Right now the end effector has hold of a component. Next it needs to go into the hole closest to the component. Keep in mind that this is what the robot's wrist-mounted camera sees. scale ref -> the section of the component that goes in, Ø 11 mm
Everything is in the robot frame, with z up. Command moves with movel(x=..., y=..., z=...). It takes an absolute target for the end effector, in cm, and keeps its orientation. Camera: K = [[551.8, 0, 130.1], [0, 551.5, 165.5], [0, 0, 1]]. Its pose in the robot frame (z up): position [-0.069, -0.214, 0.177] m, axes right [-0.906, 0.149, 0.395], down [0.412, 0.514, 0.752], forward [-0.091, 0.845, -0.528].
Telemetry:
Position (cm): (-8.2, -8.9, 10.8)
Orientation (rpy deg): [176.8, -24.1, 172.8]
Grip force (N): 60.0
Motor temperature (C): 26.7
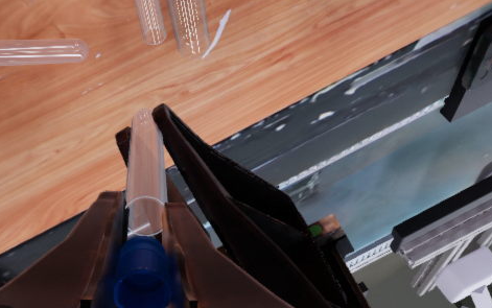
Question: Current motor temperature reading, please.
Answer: 26.7 C
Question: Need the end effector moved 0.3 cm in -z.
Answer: movel(x=-8.2, y=-8.9, z=10.5)
